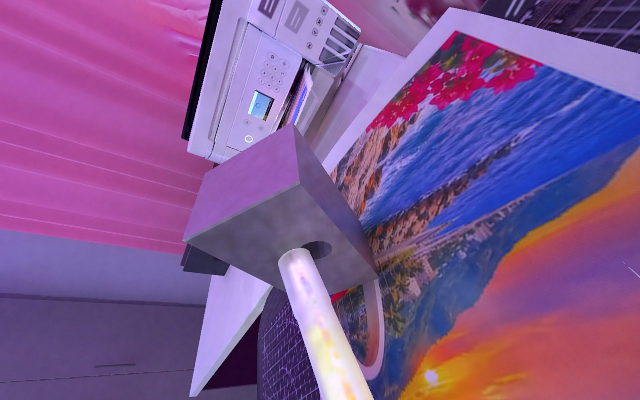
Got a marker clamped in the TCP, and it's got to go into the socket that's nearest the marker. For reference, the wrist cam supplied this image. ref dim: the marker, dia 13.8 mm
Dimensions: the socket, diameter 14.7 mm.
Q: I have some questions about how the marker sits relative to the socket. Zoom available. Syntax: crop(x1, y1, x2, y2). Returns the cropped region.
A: crop(170, 170, 390, 390)
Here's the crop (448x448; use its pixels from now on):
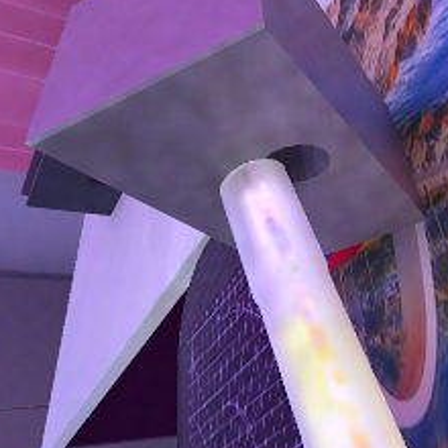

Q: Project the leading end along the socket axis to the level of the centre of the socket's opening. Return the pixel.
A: (250,167)

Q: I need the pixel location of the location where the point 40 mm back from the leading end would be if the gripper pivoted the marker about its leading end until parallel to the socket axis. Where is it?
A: (267,423)

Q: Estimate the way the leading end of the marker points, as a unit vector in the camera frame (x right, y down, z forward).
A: [-0.39, -0.64, 0.67]

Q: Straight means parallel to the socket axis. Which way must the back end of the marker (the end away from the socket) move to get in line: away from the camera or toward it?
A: Away from the camera

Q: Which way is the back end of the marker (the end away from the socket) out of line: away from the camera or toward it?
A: Toward it

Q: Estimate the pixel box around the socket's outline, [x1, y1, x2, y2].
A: [261, 144, 330, 182]

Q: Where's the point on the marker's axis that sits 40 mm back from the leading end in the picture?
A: (334,398)

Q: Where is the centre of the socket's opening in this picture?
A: (296,164)

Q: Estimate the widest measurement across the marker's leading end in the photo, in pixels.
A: 68 px

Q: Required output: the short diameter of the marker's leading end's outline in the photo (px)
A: 36 px

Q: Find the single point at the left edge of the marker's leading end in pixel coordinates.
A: (218,188)

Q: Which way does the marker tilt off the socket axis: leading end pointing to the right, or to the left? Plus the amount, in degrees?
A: Left, 15°

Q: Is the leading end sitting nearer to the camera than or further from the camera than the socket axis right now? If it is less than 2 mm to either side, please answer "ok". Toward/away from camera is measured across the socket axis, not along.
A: ok

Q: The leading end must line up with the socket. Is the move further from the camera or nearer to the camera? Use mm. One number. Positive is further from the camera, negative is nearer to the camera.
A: 1.1

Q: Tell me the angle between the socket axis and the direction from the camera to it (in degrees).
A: 59°

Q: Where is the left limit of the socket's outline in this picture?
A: (260,169)

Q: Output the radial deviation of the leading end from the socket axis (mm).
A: 9.6 mm
